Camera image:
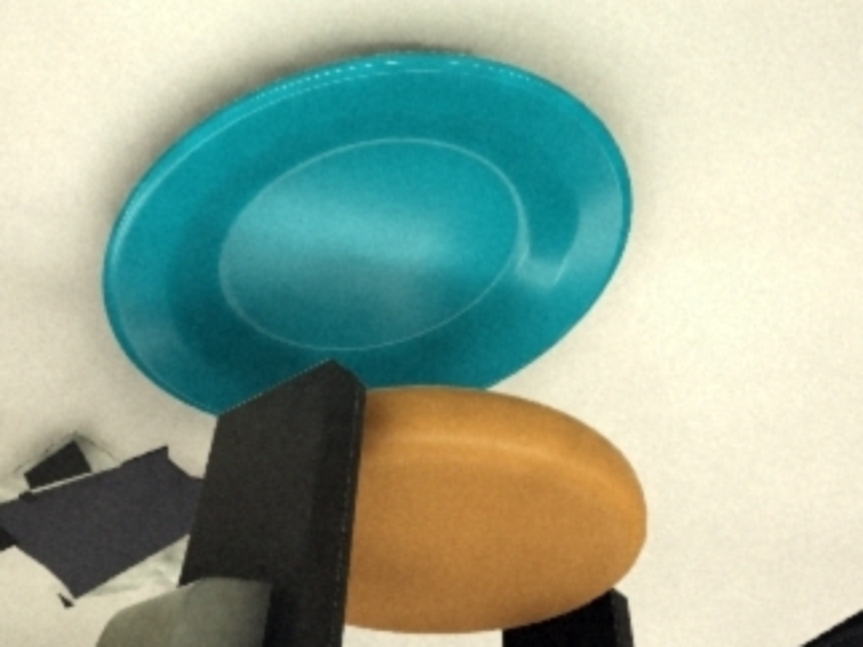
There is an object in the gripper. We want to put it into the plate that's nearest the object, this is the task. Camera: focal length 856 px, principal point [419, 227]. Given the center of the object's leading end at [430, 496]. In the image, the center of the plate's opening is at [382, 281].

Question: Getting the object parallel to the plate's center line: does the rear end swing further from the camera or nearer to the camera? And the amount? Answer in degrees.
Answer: further, 4°
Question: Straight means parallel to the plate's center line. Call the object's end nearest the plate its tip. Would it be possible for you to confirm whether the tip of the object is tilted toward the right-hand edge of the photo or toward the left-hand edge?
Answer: It is tilted toward the right-hand edge.
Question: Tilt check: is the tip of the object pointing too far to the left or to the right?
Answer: right
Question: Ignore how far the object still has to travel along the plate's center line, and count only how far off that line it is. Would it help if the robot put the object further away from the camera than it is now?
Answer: No
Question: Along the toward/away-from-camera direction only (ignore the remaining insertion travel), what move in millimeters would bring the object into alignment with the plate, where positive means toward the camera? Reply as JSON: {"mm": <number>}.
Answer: {"mm": 4}
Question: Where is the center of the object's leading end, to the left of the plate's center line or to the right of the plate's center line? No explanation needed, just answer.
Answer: left
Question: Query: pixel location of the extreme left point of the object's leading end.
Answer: [236, 507]
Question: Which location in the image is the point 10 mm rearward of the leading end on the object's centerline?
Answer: [429, 557]
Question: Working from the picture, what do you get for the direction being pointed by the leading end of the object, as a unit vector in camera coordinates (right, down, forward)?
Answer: [0.02, -0.70, 0.72]
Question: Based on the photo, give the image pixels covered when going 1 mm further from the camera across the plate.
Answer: 3.4
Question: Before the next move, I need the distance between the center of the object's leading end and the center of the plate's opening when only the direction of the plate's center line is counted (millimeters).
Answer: 42 mm
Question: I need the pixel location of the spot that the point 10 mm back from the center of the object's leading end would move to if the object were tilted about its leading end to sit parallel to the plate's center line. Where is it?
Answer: [446, 556]
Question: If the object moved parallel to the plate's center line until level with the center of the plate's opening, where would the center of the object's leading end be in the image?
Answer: [376, 296]
